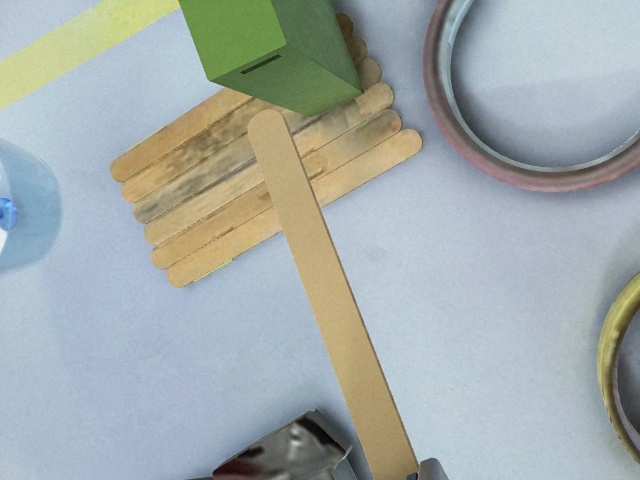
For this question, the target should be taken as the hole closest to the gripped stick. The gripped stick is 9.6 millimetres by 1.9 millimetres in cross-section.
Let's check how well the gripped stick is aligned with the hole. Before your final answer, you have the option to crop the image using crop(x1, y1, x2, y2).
crop(100, 20, 390, 310)
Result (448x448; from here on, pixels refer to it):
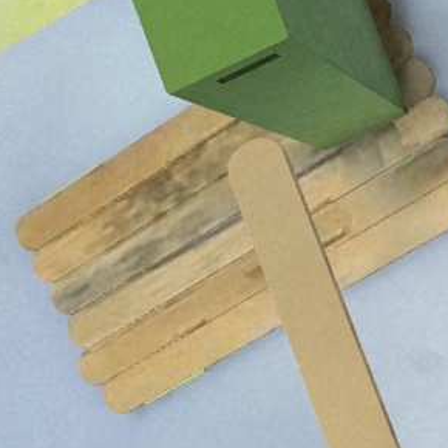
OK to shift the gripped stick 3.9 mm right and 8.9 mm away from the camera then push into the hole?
No. Swing the gripped stick's back end 14° away from the camera, pivoting on its leading end. Then make that move, and guide it straight in.
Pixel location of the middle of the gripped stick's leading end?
(249, 143)
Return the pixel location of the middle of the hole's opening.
(248, 68)
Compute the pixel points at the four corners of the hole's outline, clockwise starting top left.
(215, 80), (275, 52), (281, 56), (222, 84)
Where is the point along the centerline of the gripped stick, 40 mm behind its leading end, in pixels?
(338, 380)
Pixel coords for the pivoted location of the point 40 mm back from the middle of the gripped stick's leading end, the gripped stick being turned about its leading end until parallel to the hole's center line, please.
(341, 388)
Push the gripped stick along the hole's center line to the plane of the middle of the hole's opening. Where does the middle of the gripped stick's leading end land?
(219, 61)
